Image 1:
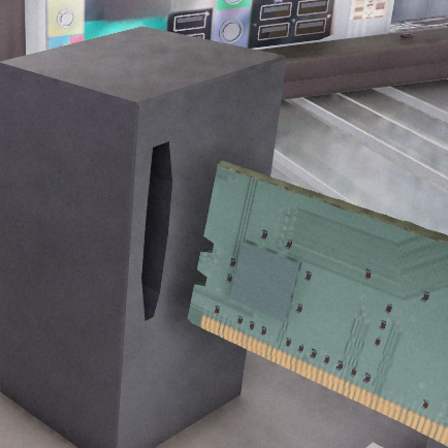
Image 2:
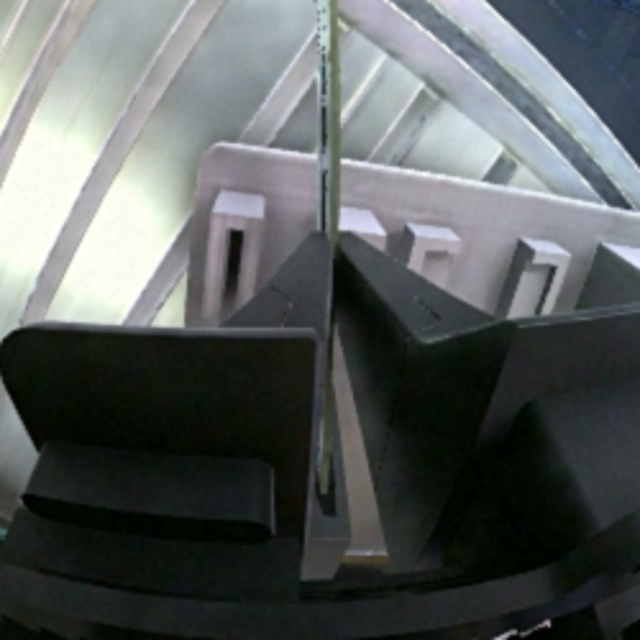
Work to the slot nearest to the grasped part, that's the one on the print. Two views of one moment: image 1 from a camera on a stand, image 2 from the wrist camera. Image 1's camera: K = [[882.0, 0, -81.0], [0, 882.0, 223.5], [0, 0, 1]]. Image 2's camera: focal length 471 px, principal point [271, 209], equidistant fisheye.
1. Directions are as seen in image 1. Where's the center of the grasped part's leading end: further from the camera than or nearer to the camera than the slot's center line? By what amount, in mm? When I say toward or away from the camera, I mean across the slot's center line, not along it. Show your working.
Image 1: leading end at [202, 244], slot at [156, 235]
Image 2: leading end at [320, 458], slot at [324, 474]
Let g be the gap along the axis, d the offset away from image 1's camera, and s the offset downward in image 1
s ≈ -1.5 mm
In image 1 it looks 7.5 mm out along the axis: 0.83 g + 0.56 d = 7.5
In image 2 it looks -2.8 mm across the axis (right is positive): -0.97 d + 0.26 s = -2.8
Solving: g = 7.4 mm, d = 2.5 mm
So: Further, 2.5 mm
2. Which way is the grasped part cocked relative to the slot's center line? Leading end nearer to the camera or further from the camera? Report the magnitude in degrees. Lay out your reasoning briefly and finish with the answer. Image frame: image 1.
If it were straight, the grasped part would be seen about 59° from end-on
It's seen about 69° from end-on
Its back end leans 69 - 59 = 10° further from the camera, so its leading end points nearer to the camera
So: Nearer, 10 deg
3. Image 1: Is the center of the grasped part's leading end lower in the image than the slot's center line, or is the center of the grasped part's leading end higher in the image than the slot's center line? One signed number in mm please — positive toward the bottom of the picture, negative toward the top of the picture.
-1.5
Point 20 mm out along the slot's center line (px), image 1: [257, 278]
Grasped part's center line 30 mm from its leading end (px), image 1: [386, 320]
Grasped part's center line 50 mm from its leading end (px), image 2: [326, 315]
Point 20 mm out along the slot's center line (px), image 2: [339, 431]
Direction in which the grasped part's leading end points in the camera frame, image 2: [0.02, 0.98, 0.22]
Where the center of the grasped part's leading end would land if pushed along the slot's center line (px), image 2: [315, 473]
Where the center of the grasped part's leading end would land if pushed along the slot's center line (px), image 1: [167, 230]
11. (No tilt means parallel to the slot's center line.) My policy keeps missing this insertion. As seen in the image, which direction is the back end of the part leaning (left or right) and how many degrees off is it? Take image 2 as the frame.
Left, 10 degrees
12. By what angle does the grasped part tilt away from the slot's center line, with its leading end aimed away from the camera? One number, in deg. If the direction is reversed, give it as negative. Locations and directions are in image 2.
-2
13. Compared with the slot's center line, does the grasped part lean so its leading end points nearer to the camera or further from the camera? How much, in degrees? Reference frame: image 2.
Nearer, 2 deg
